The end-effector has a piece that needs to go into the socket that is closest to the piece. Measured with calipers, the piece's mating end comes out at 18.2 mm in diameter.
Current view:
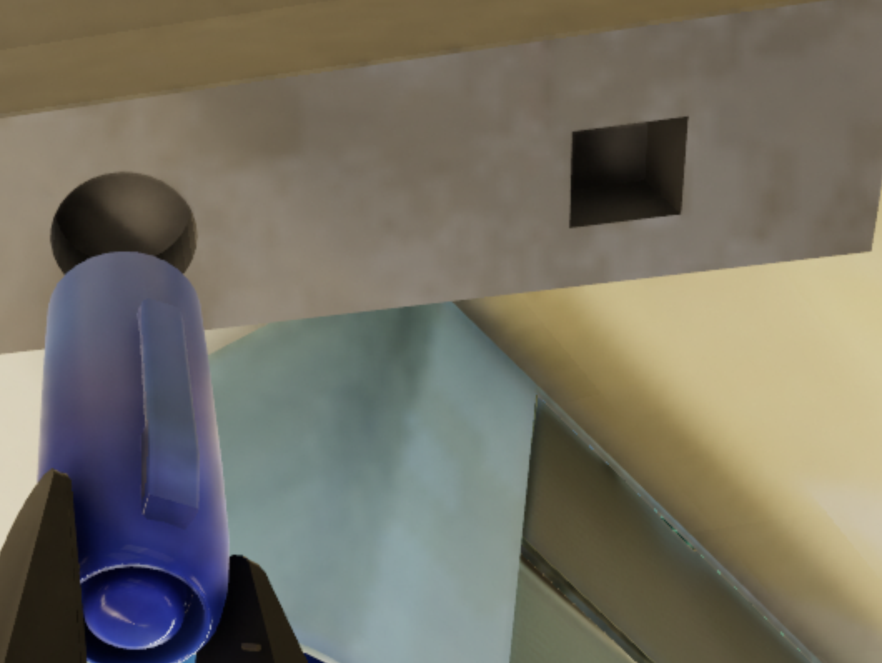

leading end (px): (124, 314)
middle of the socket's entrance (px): (123, 238)
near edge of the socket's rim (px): (121, 172)
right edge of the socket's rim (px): (197, 236)
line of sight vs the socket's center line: 29.3 deg
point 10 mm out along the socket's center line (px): (124, 273)
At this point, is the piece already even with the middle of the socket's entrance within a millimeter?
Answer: no
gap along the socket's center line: 31.3 mm
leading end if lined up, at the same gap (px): (128, 365)
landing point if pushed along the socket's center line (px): (119, 195)
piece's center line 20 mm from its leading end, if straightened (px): (128, 425)
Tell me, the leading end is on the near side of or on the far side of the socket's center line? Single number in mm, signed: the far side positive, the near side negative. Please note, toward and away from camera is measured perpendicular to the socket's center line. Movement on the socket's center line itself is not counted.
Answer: -7.2
